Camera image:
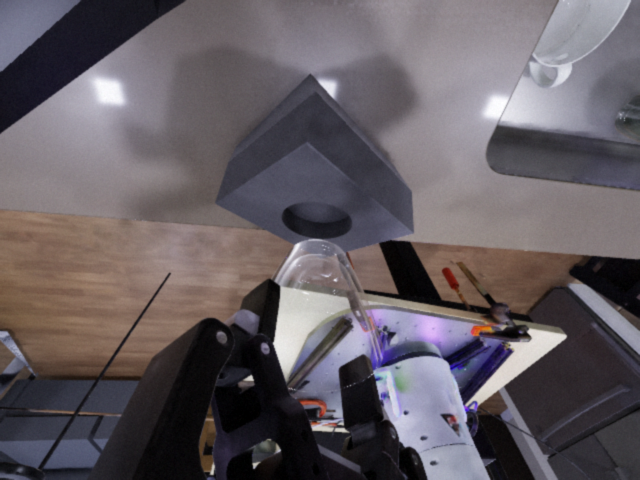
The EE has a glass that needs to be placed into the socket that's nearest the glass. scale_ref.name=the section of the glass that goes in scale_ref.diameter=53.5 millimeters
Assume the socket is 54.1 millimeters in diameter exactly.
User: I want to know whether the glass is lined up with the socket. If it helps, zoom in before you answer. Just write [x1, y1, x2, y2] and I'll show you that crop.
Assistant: [160, 170, 390, 400]
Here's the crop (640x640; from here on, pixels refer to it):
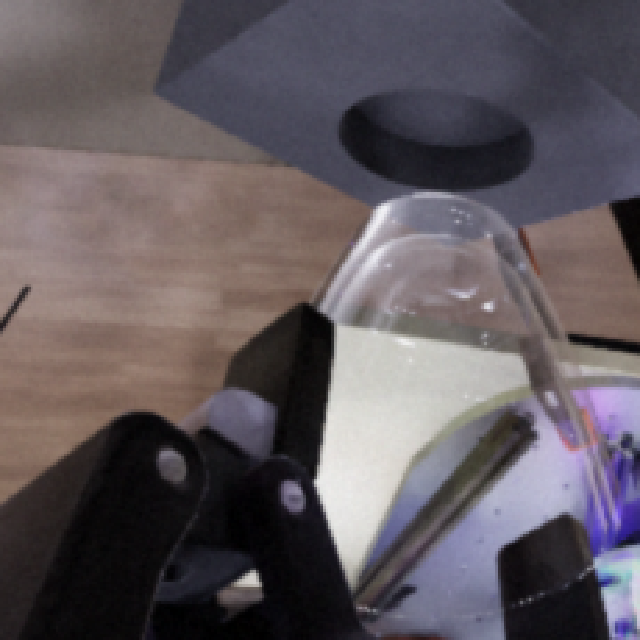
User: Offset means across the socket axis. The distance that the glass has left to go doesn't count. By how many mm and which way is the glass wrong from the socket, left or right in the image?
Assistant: 3.1 mm right
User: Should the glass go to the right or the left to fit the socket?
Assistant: It should go to the left.
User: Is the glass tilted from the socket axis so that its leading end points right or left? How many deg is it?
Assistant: Left, 3°
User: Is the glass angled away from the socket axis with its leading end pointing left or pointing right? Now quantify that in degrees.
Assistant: Left, 3°
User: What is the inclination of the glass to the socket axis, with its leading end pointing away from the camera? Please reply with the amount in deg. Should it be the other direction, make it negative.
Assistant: 27
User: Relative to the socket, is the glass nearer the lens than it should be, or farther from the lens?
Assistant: Farther
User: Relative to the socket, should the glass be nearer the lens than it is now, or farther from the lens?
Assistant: Nearer
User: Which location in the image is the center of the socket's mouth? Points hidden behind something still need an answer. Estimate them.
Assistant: [436, 145]
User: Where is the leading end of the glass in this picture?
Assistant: [433, 258]
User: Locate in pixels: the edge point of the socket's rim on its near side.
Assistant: [442, 89]
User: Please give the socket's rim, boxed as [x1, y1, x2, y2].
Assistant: [338, 88, 535, 191]
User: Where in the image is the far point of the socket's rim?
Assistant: [431, 190]
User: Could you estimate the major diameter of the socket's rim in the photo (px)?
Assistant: 198 px
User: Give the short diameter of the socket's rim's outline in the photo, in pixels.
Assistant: 101 px
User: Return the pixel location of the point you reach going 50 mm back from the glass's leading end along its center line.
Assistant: [428, 409]
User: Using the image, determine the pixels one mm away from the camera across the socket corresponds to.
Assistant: 1.8
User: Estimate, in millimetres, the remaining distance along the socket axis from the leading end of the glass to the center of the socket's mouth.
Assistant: 29.5 mm
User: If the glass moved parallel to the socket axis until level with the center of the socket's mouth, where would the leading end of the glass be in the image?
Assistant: [445, 163]
